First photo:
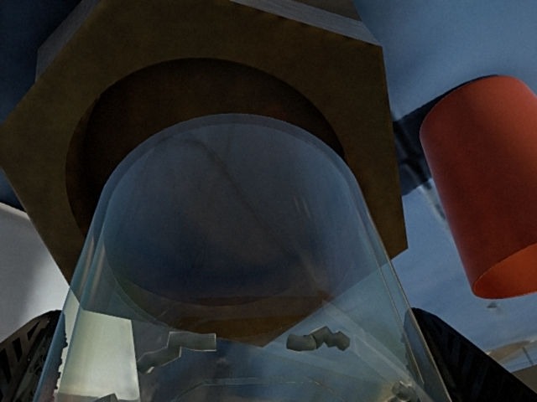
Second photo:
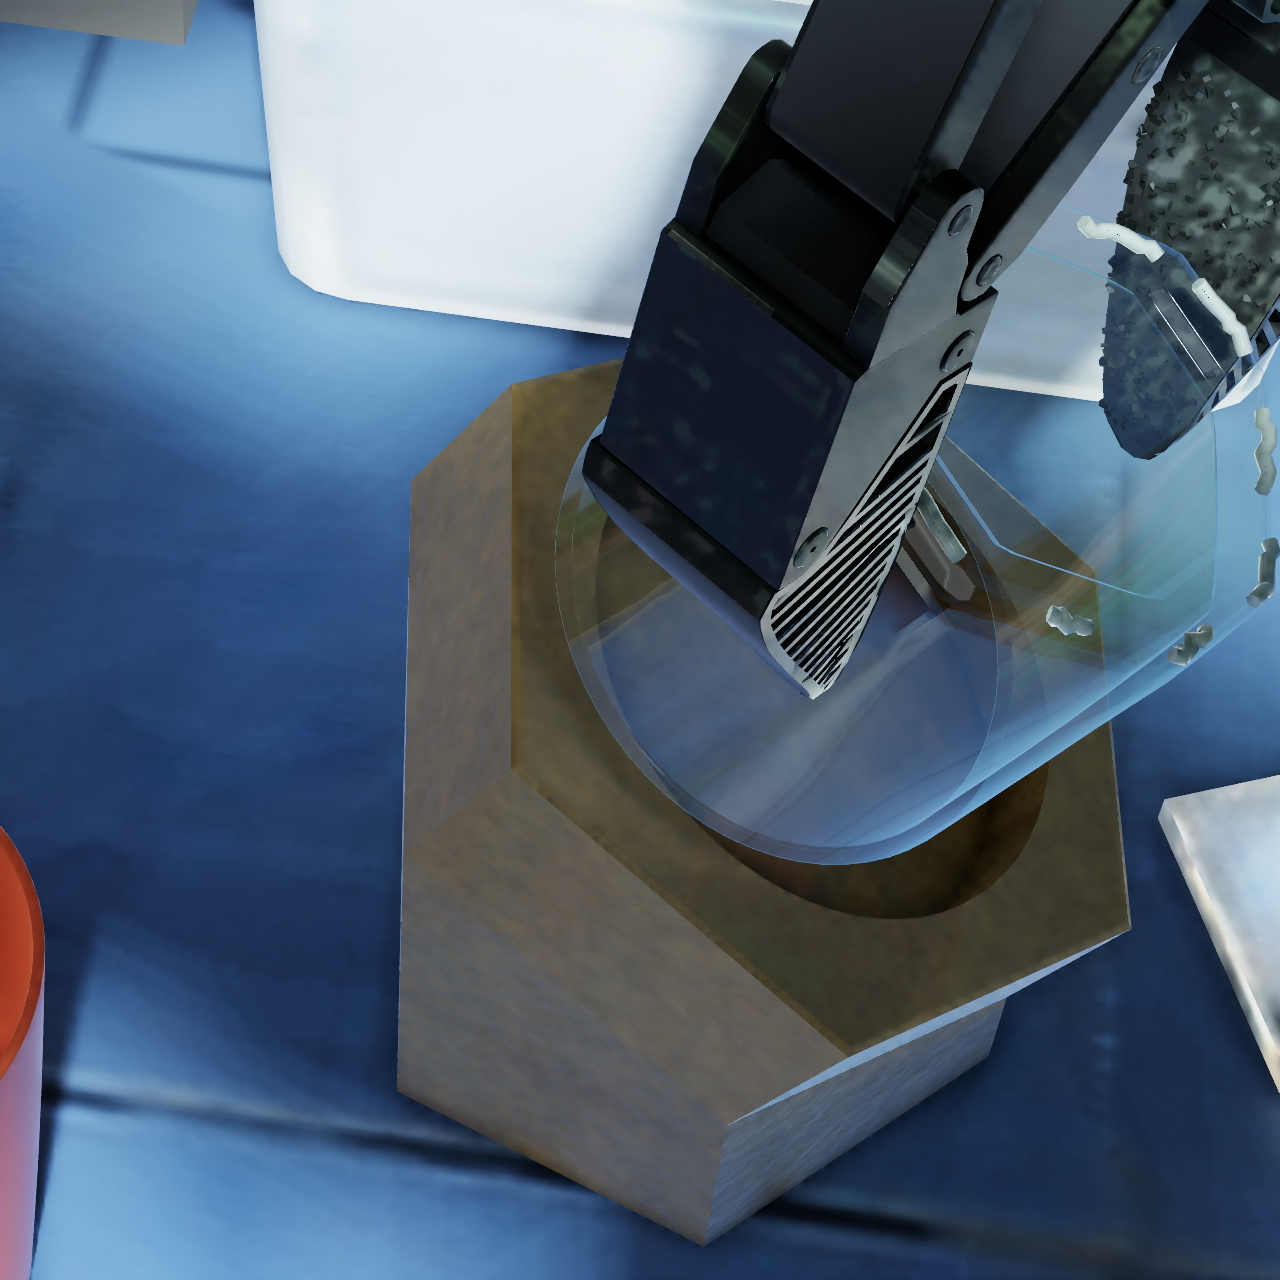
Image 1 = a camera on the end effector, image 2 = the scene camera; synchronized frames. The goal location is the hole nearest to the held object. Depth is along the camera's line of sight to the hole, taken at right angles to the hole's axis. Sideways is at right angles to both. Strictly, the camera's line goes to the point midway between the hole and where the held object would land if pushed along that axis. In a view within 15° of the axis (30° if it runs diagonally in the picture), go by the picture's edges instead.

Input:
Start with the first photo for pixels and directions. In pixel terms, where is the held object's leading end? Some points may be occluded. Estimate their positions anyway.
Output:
(234, 243)
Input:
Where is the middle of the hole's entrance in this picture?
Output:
(209, 200)
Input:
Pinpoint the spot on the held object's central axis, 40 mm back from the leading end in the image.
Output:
(241, 352)
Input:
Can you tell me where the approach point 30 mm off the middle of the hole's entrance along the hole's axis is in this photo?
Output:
(194, 267)
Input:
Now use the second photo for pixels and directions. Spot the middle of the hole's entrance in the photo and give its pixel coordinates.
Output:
(830, 660)
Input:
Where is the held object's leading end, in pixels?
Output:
(790, 609)
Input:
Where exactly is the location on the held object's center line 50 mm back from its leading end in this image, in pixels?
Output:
(996, 470)
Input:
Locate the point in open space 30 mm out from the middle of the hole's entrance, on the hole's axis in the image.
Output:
(957, 568)
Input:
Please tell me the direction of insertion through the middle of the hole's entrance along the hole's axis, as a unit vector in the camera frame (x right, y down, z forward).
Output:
[-0.53, 0.42, 0.74]
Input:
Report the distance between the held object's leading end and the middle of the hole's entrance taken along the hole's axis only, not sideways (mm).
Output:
7 mm
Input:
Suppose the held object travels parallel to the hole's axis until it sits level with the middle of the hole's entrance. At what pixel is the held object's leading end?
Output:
(761, 631)
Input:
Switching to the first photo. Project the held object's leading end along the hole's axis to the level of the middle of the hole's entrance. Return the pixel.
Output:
(235, 228)
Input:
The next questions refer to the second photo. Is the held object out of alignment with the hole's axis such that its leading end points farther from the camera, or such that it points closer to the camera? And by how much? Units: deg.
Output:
farther, 6°
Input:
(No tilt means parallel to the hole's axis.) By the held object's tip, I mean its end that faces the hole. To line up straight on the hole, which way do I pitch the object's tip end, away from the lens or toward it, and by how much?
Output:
Toward the lens, 6°
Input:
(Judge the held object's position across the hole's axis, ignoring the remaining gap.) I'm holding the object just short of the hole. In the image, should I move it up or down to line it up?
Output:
down
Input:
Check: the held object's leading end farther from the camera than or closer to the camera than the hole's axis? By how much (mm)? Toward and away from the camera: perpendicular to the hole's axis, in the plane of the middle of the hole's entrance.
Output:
closer, 8 mm
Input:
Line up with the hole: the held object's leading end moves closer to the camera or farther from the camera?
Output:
farther
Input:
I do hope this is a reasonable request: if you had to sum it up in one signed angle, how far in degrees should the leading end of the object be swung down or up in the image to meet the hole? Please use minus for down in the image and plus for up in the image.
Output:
-2°
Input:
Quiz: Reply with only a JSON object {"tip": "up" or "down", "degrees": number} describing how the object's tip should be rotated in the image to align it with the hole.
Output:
{"tip": "down", "degrees": 2}
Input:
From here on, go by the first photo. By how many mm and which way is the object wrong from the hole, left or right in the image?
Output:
9 mm right
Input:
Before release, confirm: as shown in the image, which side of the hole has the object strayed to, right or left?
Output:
Right
